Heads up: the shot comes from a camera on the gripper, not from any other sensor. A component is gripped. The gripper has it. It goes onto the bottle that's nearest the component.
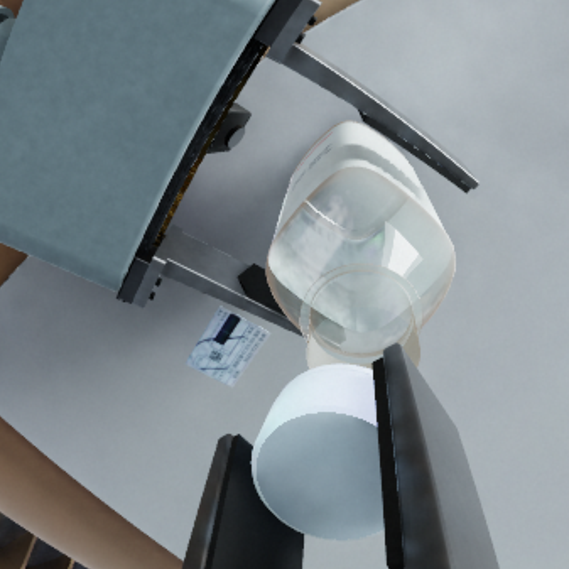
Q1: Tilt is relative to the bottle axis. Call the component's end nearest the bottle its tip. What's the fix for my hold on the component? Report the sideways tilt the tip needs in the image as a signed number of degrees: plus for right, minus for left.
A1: -7°

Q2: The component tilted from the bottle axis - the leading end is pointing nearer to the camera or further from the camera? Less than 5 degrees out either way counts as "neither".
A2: Further

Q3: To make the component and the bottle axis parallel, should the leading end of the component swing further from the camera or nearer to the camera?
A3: Nearer

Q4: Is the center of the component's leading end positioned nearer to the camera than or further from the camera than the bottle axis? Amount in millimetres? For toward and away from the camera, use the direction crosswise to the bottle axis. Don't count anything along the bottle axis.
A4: 3 mm further
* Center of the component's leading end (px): [344, 432]
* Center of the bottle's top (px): [363, 356]
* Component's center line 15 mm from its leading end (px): [335, 467]
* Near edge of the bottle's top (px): [362, 306]
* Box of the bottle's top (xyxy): [306, 306, 420, 399]
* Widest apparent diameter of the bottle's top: 114 px
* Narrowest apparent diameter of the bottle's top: 93 px
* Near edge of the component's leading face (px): [343, 363]
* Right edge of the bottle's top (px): [421, 354]
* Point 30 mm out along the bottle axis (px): [367, 427]
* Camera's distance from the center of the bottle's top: 15.1 cm
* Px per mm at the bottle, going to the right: 3.5
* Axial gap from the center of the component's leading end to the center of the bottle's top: 29 mm
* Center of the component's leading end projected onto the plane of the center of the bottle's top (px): [344, 363]
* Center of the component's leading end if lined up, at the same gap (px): [367, 424]
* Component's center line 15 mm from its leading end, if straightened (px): [344, 478]
